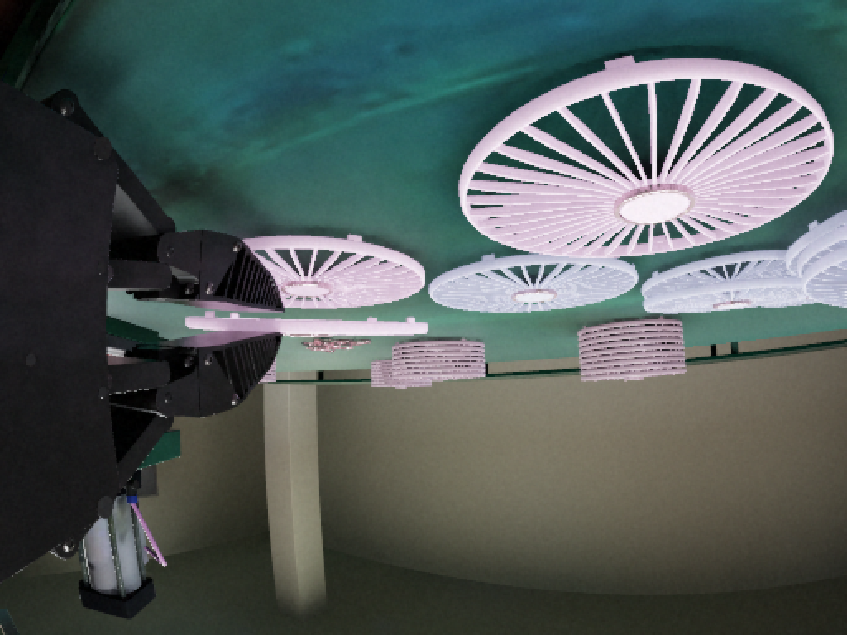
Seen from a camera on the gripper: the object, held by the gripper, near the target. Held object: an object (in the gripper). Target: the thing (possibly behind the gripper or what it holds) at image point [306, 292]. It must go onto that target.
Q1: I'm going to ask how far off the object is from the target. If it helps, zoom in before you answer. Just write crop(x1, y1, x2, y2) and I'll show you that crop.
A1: crop(210, 130, 490, 410)
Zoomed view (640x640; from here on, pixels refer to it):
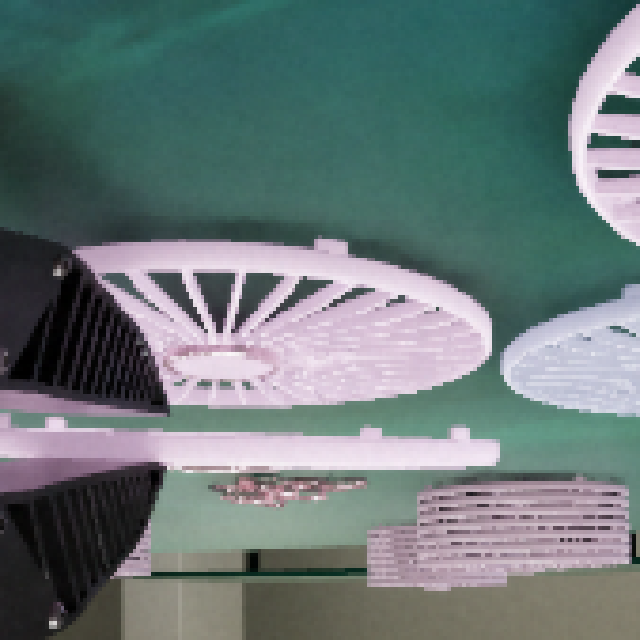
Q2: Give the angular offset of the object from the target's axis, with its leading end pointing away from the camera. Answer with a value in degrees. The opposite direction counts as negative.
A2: -10
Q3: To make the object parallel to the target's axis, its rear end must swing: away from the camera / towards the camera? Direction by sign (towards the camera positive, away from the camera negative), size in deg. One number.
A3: +10
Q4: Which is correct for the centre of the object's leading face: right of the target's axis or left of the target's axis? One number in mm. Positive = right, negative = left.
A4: +0.7
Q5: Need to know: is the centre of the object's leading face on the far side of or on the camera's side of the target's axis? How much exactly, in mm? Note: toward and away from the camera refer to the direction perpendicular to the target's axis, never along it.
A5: Unclear from this view: somewhere between 12.0 mm to the camera's side and 6.0 mm to the far side. A closer look or another angle would help.
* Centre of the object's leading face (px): (221, 422)
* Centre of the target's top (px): (220, 369)
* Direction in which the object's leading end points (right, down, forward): [0.03, -1.00, 0.01]
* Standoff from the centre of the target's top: 14.3 mm
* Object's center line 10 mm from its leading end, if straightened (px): (221, 460)
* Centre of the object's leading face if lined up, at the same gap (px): (219, 423)
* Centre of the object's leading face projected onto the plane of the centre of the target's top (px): (223, 367)
